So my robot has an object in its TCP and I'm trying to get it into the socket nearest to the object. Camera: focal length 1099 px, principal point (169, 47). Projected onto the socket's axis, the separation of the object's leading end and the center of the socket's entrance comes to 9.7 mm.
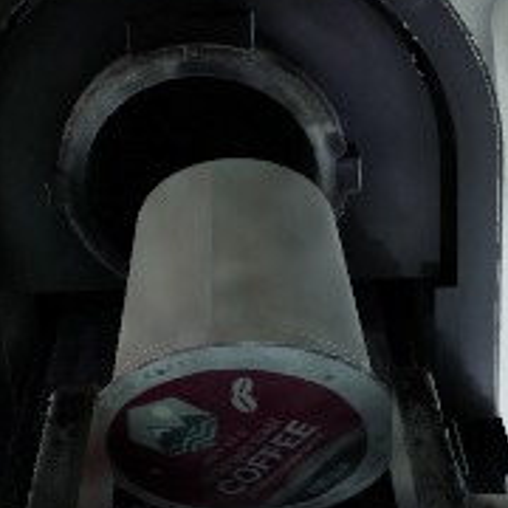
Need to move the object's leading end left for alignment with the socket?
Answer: yes
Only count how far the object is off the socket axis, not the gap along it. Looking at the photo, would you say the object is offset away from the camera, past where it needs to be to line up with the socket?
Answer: Yes
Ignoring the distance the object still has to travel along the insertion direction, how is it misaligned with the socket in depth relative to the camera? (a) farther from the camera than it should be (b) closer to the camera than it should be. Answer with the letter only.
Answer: a
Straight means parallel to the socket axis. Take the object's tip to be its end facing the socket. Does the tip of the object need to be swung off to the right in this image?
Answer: Yes.
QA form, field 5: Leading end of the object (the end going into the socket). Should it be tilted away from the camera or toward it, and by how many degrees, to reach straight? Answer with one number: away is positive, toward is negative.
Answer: 19°
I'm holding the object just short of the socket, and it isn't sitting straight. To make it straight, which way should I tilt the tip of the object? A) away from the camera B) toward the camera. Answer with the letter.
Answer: A
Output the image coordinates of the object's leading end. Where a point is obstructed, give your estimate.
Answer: (235, 226)
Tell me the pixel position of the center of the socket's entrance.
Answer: (201, 185)
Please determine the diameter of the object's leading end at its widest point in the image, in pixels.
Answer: 197
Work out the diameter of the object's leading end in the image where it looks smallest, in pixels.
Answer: 133
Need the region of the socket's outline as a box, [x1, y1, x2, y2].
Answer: [86, 77, 318, 284]
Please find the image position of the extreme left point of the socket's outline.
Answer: (84, 179)
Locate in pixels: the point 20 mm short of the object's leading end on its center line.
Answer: (238, 312)
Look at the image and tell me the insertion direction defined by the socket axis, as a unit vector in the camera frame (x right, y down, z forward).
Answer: [0.06, -0.35, 0.94]
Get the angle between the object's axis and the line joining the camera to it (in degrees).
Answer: 48
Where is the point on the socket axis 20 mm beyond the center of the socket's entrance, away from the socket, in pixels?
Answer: (198, 237)
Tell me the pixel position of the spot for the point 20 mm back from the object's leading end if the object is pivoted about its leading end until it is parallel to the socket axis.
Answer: (234, 284)
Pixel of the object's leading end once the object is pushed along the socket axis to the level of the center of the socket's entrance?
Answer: (235, 201)
